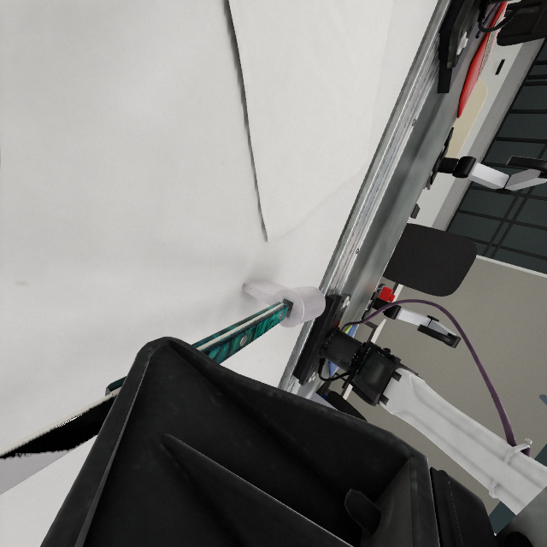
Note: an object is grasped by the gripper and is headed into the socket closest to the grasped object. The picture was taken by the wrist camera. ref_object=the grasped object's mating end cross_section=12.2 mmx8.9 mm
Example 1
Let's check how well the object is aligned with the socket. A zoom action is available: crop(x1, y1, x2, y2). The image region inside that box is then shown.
crop(210, 240, 310, 340)
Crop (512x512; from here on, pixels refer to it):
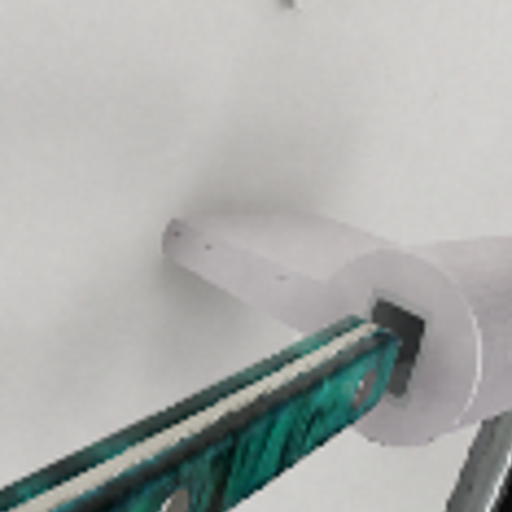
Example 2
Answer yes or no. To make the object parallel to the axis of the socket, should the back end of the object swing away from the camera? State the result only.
Yes
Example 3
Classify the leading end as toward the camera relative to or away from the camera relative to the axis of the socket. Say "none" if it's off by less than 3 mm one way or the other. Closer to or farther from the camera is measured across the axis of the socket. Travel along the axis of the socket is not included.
none
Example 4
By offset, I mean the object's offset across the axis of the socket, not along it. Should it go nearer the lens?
No
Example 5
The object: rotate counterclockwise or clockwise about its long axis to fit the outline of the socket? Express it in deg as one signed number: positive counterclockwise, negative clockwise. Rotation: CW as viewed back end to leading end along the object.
+3
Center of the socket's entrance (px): (389, 347)
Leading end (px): (372, 354)
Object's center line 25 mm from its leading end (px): (290, 401)
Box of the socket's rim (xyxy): [352, 296, 428, 400]
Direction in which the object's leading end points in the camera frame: [0.46, -0.10, 0.88]
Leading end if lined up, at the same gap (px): (363, 354)
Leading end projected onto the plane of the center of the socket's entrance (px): (398, 347)
